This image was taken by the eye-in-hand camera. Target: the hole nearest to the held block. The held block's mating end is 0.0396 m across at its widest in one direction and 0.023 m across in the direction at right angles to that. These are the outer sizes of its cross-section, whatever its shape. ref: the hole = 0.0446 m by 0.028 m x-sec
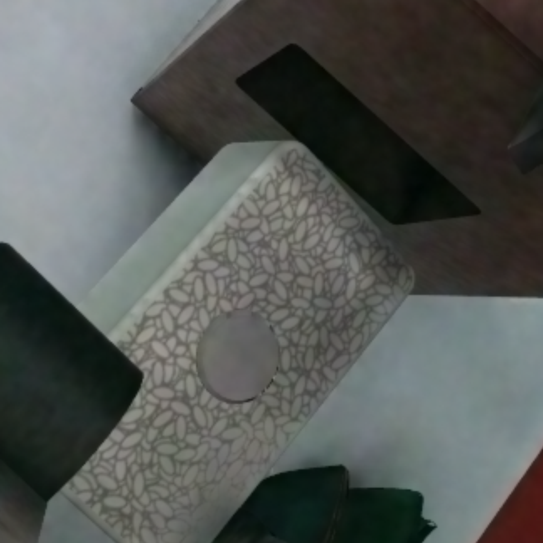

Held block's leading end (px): (324, 202)
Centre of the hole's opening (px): (347, 141)
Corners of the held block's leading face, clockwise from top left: (234, 138), (299, 134), (423, 274), (345, 260)
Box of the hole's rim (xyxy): [232, 40, 485, 225]
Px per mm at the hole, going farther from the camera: 2.4
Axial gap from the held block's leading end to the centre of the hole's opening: 8.9 mm
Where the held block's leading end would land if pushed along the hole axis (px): (349, 169)
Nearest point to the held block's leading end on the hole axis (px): (321, 176)

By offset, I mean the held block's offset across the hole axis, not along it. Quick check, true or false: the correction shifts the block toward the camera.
True

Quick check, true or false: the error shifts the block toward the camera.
False

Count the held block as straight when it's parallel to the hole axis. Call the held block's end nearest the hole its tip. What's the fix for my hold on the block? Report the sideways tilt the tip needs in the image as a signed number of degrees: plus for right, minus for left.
-2.0°

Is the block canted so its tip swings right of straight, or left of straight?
Right

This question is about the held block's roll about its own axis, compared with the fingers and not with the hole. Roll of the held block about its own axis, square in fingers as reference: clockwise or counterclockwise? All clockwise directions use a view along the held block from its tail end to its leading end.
Clockwise

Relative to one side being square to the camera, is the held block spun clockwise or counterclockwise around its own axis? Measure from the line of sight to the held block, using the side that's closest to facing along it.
Clockwise

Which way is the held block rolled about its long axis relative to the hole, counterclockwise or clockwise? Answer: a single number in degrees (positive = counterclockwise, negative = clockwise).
-11.0

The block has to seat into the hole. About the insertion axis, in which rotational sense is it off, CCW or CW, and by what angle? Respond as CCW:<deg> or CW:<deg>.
CW:11.0
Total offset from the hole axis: 10.3 mm
